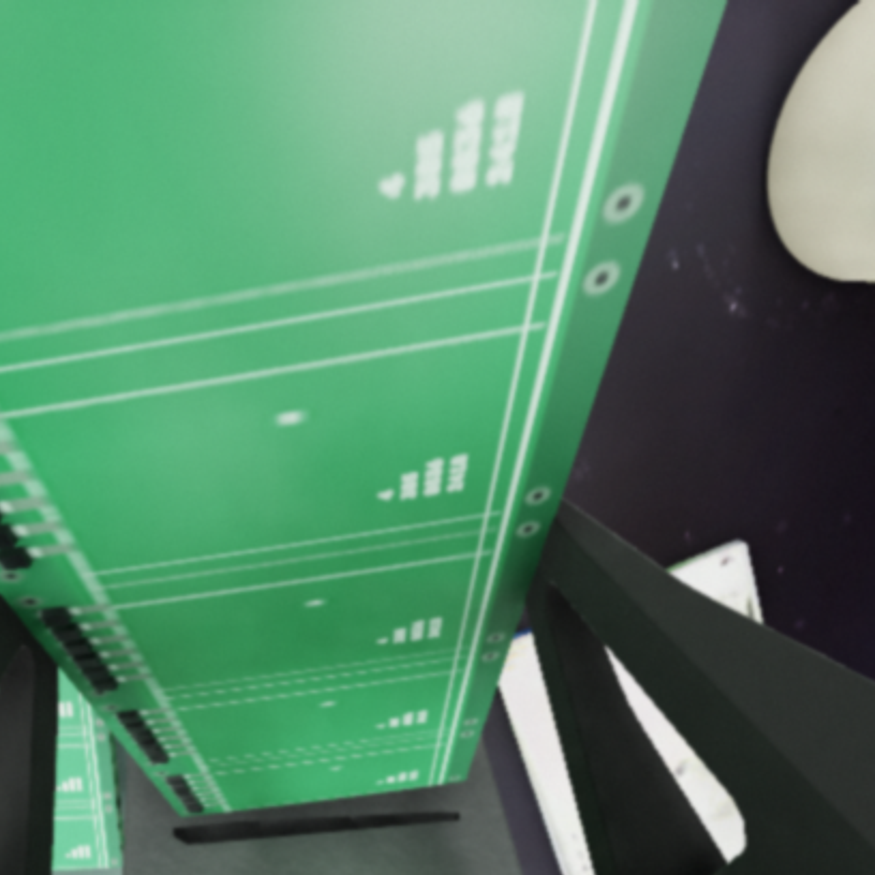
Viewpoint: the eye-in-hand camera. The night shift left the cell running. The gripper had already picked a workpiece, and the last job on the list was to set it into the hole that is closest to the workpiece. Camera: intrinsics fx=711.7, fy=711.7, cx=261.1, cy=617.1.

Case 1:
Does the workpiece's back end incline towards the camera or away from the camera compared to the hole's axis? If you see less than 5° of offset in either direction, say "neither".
Towards

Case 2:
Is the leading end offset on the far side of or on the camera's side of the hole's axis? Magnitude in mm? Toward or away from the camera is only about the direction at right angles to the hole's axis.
3.6 mm to the far side

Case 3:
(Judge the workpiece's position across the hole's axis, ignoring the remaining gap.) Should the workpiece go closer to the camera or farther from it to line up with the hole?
Closer
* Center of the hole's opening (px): (318,823)
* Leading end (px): (320,797)
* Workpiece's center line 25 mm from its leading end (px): (314,767)
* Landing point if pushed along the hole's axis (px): (317,811)
